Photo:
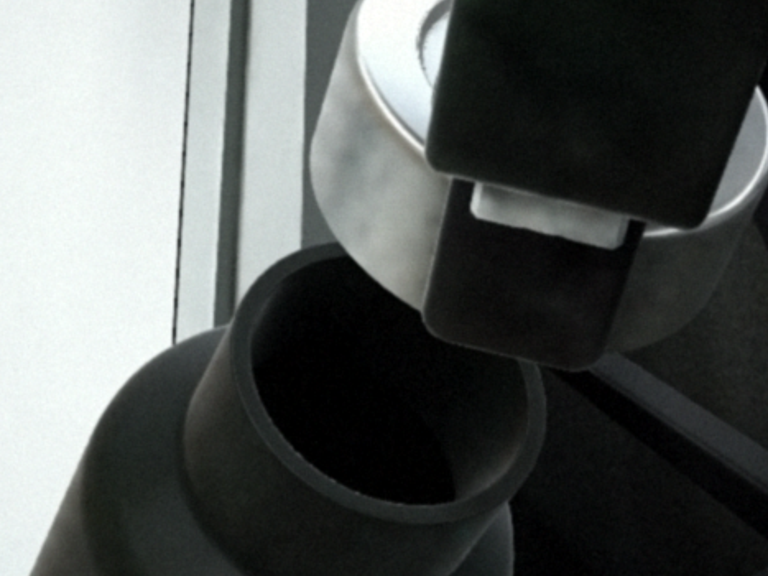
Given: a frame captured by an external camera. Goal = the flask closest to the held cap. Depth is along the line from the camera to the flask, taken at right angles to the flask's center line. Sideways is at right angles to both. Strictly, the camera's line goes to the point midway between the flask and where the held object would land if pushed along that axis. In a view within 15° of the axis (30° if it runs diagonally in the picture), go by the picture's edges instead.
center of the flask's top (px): (391, 374)
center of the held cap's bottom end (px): (515, 203)
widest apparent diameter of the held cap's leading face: 427 px
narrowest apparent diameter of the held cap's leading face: 265 px
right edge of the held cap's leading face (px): (710, 296)
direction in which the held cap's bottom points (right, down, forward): [-0.23, 0.70, 0.68]
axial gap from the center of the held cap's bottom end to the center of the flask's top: 36.0 mm
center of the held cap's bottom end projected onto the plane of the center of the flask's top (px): (420, 350)

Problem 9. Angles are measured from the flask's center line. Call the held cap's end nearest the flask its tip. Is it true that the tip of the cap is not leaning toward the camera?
No

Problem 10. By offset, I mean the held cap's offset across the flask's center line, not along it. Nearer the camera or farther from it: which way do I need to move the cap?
Nearer the camera.

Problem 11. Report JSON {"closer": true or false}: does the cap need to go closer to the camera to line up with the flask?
{"closer": true}

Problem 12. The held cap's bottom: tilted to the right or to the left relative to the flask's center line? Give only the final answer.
right

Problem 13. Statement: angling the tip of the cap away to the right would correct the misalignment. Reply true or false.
false
